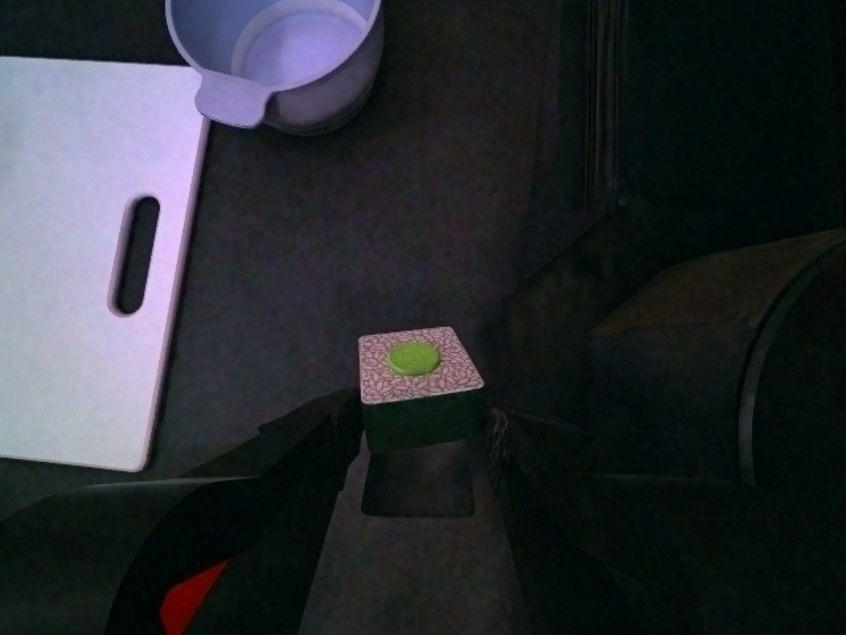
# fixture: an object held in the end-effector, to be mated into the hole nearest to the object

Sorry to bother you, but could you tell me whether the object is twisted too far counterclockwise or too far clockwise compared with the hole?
Counterclockwise

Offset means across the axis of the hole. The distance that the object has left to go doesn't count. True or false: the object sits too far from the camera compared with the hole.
True

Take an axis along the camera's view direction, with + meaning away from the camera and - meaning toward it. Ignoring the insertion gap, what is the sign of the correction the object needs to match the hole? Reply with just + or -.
-

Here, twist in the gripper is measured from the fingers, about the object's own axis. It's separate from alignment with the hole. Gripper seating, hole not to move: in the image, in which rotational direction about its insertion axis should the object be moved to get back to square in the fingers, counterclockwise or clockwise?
Clockwise

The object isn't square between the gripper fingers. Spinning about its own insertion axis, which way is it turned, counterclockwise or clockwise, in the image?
counterclockwise
